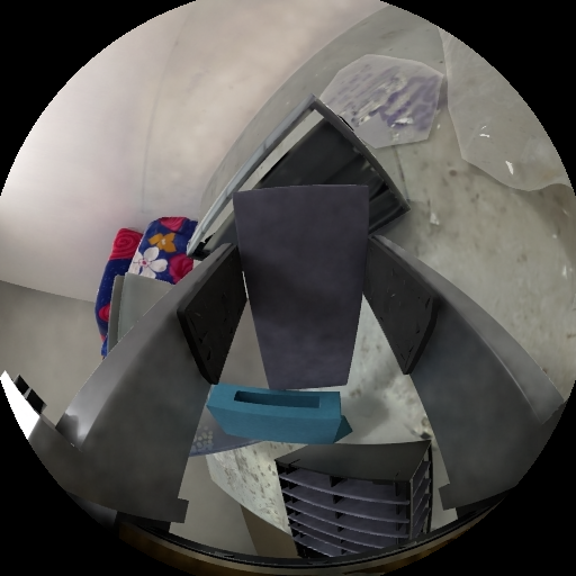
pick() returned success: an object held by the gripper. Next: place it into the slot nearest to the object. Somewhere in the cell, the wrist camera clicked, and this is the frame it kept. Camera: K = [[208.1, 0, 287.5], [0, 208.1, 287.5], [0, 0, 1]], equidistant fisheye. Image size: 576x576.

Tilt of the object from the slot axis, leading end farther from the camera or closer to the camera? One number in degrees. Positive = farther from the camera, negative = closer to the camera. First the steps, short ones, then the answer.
If it were straight, the object would be seen about 34° from end-on
It's seen about 33° from end-on
Its rear end leans 34 - 33 = 1° closer to the camera, so its leading end points farther from the camera
=> 1
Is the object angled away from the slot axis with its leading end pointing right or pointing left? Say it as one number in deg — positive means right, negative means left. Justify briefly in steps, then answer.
Leading end at (308, 387)
50 mm back along its center line: (307, 324)
If it were straight, that would be at (309, 323)
The difference has a component of 2.1 px left
At about 2.25 px/mm, that's 2.1 / 2.25 = 0.9 mm
Its rear end leans asin(0.9 / 50) = 1° that way, so its leading end points right
=> 1
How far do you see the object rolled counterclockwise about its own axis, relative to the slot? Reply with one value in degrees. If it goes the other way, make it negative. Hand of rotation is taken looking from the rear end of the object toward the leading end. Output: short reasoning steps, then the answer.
Across its leading end, its midline runs from (269, 388) to (346, 383)
Matched to the slot, that would run from (270, 385) to (346, 387)
So it's rolled about 6° counterclockwise
=> 6
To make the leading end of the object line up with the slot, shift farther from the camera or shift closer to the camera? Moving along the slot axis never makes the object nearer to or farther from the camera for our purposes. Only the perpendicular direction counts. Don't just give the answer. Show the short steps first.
Leading end at (308, 387), slot at (276, 400)
Gap along the axis ≈ 3.3 mm
Pushed straight in, it lands at (308, 390)
Its miss has a component of 7.3 px farther from the camera
Scale that way ≈ 1.35 px/mm
Offset = 7.3 / 1.35 = 5.4 mm
=> closer
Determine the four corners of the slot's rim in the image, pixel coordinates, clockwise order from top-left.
(236, 389), (320, 396), (320, 408), (233, 400)
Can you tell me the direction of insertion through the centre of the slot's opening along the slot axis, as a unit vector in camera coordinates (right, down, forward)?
[0.05, 0.88, 0.48]
